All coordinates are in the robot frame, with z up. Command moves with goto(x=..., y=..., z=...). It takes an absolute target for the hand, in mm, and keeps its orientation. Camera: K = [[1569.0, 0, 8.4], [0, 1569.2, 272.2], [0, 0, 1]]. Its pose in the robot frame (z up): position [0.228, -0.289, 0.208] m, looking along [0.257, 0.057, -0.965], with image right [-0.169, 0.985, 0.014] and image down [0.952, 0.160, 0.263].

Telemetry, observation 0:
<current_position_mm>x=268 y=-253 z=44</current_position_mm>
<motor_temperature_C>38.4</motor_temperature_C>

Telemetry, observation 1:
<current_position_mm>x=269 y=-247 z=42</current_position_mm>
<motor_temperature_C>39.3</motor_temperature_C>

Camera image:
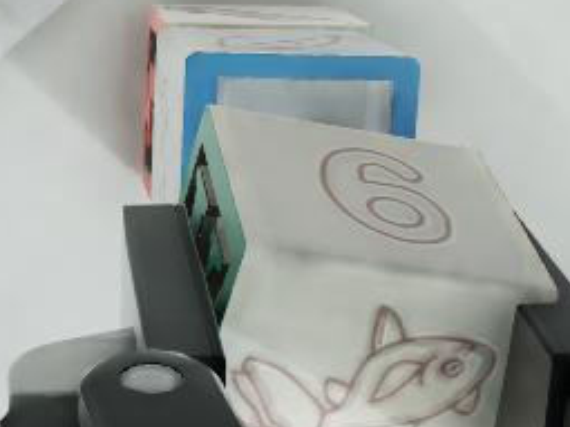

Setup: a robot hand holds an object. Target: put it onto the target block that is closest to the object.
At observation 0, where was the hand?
x=268 y=-253 z=44

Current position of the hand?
x=269 y=-247 z=42

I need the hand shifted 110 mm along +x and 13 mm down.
goto(x=379, y=-247, z=29)

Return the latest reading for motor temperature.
39.3 C
